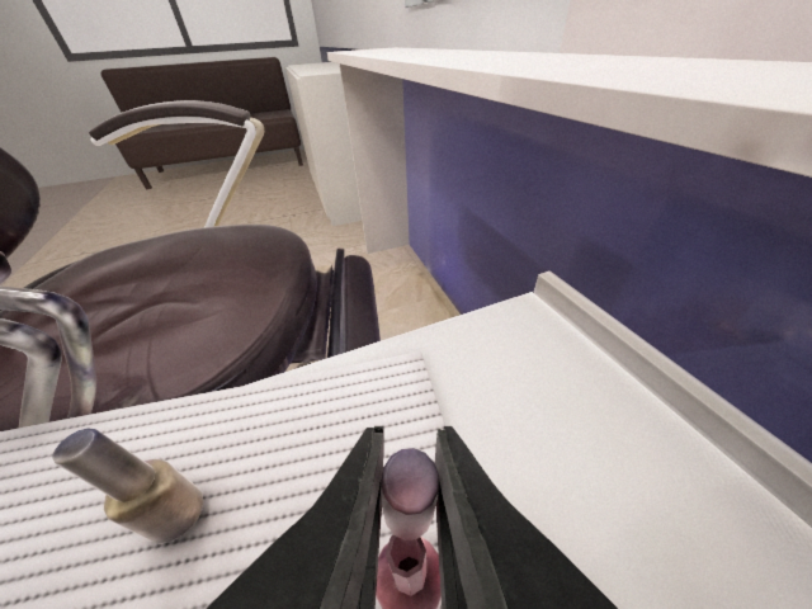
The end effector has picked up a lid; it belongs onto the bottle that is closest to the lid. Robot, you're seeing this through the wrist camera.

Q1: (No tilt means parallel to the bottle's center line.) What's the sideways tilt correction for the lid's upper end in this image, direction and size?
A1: Left, 3°
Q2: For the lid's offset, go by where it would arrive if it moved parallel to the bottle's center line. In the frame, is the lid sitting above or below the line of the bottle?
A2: Above
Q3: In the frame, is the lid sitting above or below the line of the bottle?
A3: Above
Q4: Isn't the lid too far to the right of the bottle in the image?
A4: Yes
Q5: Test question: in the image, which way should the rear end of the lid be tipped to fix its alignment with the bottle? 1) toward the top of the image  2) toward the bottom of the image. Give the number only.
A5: 1
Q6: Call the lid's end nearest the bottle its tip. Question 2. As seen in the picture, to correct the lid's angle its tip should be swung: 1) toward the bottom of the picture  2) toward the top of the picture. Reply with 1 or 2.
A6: 1
